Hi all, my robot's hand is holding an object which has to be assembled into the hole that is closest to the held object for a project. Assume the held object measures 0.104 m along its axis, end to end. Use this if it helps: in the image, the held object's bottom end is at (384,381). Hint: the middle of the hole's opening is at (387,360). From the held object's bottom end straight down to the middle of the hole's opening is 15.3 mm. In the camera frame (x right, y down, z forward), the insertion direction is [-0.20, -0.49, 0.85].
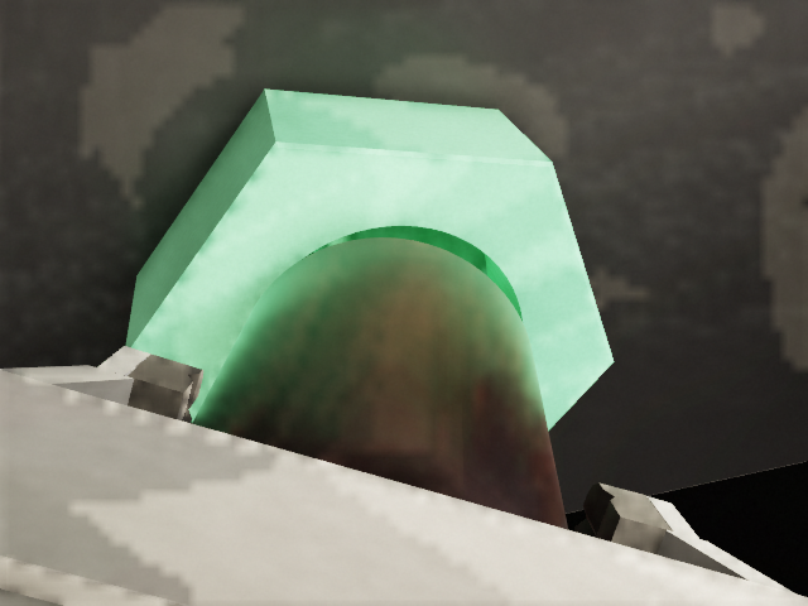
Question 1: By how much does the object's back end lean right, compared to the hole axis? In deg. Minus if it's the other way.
-12
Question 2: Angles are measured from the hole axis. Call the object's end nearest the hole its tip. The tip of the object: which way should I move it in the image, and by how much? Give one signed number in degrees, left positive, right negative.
12°
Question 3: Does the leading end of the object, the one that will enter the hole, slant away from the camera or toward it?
away
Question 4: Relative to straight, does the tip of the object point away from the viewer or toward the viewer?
away
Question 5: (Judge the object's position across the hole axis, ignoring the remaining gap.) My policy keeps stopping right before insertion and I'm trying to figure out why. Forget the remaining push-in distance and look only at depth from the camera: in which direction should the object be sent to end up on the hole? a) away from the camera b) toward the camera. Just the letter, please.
a
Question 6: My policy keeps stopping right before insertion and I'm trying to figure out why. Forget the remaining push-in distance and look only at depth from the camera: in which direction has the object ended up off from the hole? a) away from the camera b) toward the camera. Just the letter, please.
b
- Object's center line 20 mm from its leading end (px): (379,420)
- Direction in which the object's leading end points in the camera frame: [0.05, -0.41, 0.91]
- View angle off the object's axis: 30°
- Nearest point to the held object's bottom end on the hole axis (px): (397,391)
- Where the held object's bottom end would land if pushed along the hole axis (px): (375,351)
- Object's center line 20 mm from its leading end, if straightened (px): (399,426)
